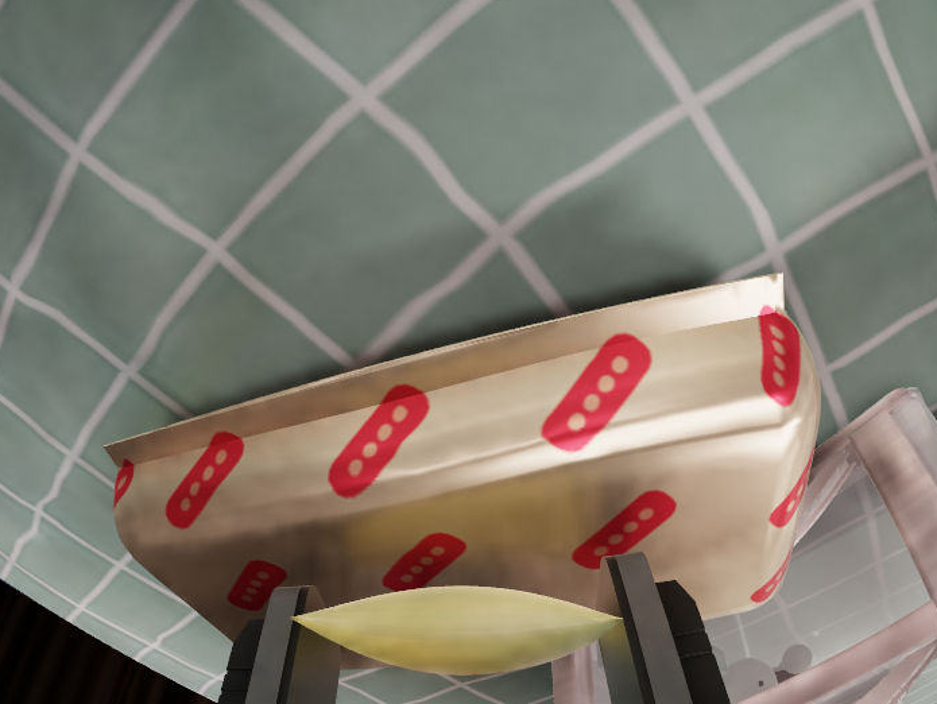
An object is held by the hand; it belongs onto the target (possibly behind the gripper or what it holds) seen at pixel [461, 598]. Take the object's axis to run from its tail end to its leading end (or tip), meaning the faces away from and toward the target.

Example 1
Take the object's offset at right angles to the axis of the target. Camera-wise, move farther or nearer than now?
Farther
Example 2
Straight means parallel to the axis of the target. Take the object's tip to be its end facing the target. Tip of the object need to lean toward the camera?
No
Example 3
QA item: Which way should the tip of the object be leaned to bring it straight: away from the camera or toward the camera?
The tip should be leaned 25° away from the camera.
